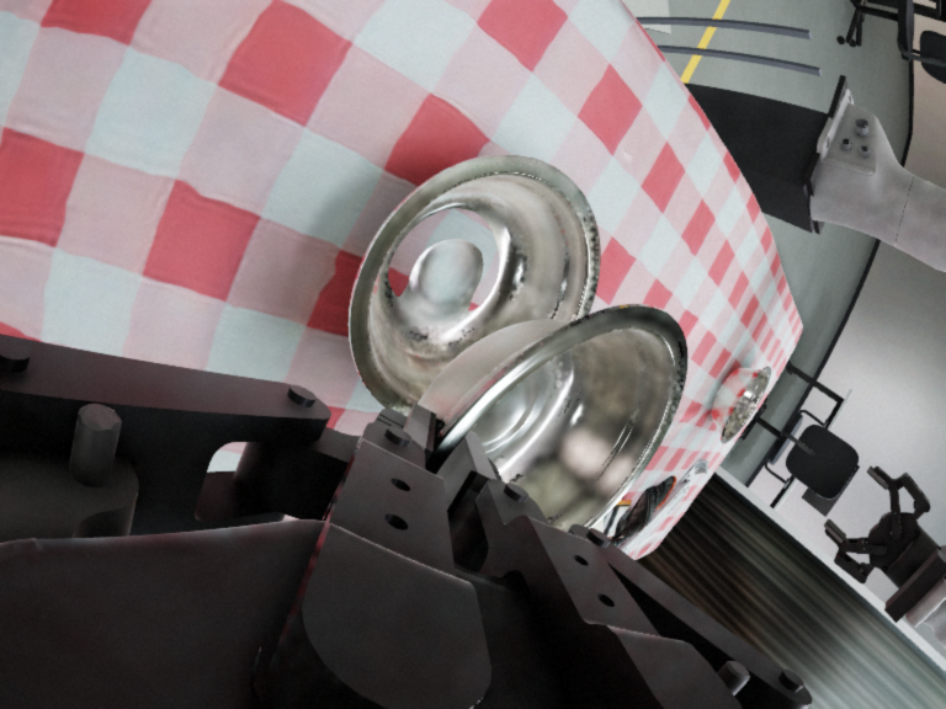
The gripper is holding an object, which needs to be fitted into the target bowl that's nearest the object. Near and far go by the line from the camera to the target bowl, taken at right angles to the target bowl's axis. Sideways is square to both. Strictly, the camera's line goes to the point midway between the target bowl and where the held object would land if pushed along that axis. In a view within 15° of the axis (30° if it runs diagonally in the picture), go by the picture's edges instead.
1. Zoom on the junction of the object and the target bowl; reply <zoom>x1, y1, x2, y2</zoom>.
<zoom>0, 60, 590, 650</zoom>
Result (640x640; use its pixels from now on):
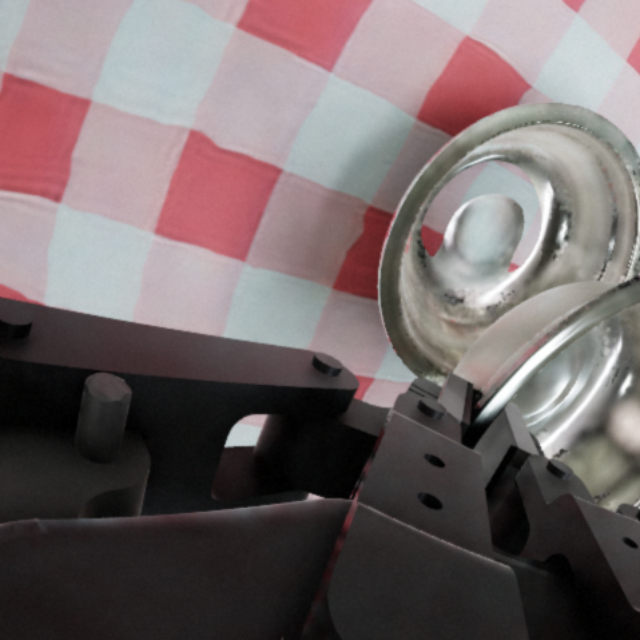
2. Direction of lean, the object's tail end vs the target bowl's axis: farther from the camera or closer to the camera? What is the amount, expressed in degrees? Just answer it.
Farther, 1.1°
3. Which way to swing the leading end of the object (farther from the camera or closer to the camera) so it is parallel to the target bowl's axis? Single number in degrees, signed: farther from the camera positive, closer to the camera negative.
1.1
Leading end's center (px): [534, 379]
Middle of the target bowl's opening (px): [535, 266]
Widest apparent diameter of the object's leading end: 193 px
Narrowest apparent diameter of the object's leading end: 116 px
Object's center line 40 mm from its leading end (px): [603, 449]
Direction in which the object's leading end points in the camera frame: [-0.53, -0.50, 0.69]
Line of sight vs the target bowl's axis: 43.6°
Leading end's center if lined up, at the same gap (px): [587, 305]
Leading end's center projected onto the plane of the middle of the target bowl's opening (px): [489, 333]
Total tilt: 1.2°
